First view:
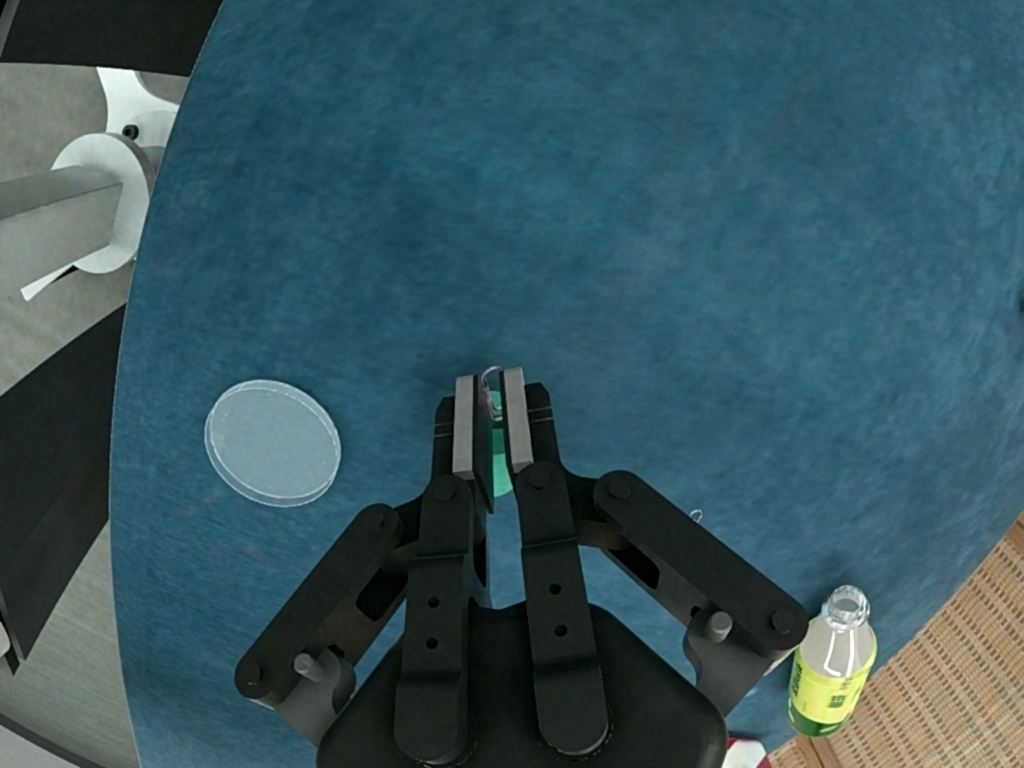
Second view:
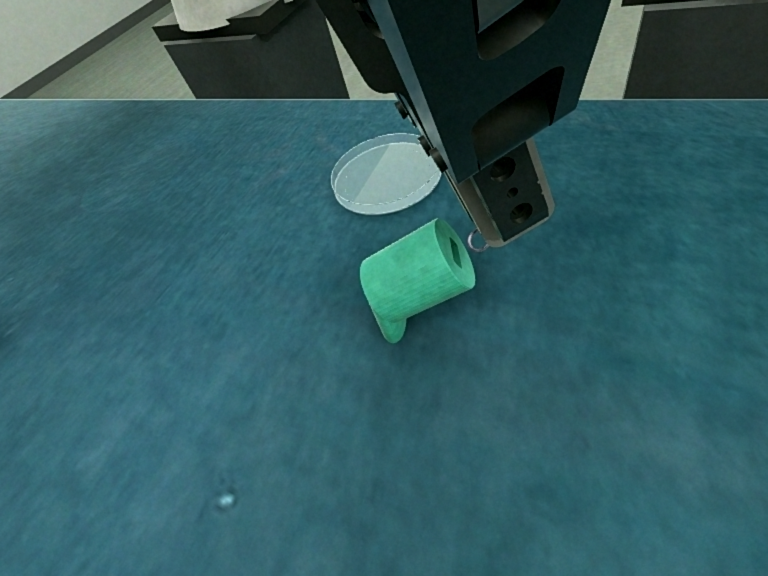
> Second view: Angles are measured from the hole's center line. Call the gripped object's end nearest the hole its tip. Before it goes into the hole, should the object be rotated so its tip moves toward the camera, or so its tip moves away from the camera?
It should be rotated so its tip moves away from the camera.
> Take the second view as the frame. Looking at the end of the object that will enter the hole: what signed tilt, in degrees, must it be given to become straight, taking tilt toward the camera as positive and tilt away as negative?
-7°
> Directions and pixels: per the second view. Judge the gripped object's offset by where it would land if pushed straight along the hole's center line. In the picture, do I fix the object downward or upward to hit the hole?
Fix it upward in the picture.
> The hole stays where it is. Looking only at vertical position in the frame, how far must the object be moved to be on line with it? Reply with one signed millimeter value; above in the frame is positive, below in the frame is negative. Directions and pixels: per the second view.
+0.7 mm
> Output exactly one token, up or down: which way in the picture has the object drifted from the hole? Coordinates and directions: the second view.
down
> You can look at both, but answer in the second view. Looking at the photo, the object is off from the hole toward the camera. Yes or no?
Yes
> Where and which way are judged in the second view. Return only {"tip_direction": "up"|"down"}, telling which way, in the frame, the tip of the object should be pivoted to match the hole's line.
{"tip_direction": "up"}
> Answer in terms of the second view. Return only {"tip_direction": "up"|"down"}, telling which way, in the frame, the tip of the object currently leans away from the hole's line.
{"tip_direction": "down"}
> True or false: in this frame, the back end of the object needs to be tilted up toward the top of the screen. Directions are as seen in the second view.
False
